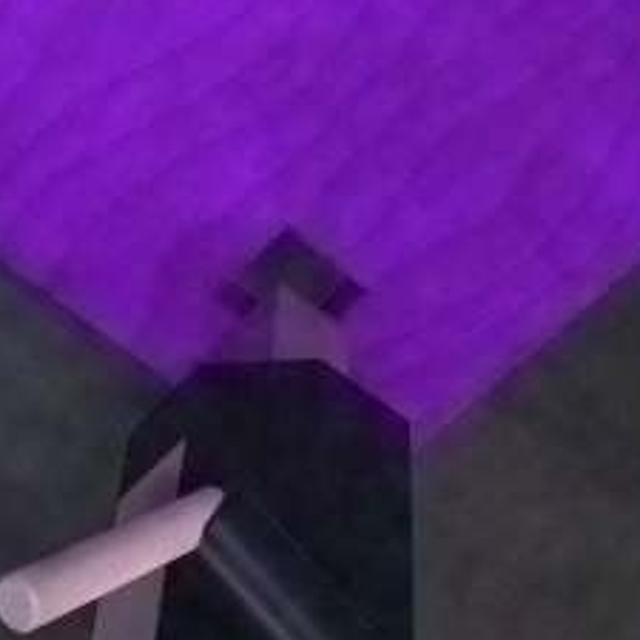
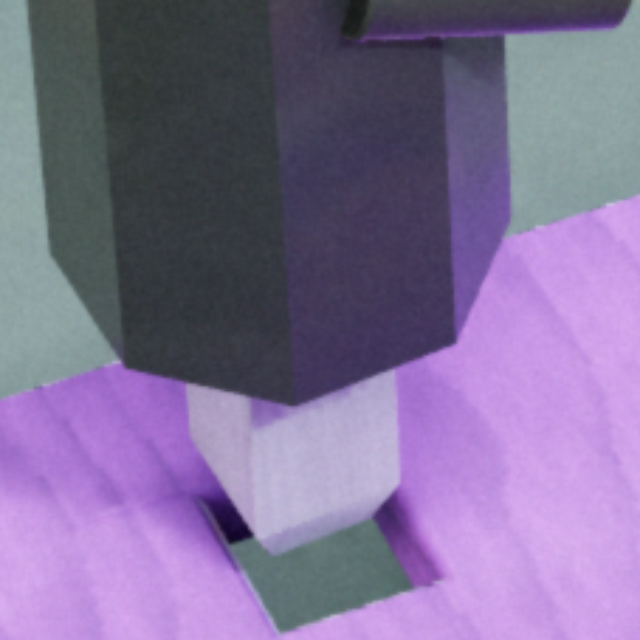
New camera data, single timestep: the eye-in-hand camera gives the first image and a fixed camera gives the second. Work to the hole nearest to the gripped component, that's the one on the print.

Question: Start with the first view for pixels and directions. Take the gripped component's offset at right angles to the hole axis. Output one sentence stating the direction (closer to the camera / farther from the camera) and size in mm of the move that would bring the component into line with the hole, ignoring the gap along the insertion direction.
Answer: Move it 2.1 mm closer to the camera.
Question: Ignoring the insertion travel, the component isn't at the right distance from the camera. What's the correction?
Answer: Bring it closer to the camera.
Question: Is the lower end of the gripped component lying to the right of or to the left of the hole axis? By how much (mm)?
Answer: left, 0.2 mm
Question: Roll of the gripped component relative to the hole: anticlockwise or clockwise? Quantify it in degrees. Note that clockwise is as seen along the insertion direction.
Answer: anticlockwise, 2°
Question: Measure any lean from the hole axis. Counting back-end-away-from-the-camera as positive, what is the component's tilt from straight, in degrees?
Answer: 5 degrees
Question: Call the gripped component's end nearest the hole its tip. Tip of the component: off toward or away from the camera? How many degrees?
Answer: Toward, 5°
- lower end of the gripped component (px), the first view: (285, 318)
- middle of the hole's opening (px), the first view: (289, 293)
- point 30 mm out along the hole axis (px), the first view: (275, 458)
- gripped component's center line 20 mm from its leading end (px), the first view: (276, 439)
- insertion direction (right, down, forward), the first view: [0.11, -0.65, 0.75]
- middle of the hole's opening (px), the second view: (325, 534)
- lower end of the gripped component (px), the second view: (297, 501)
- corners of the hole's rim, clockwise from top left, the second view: (201, 494), (370, 440), (449, 573), (278, 630)
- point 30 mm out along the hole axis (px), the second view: (347, 219)
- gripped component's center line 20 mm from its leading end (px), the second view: (283, 283)
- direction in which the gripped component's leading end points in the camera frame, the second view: [0.05, 0.71, 0.70]
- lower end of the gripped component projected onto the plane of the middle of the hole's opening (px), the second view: (296, 518)
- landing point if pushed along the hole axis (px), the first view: (286, 310)
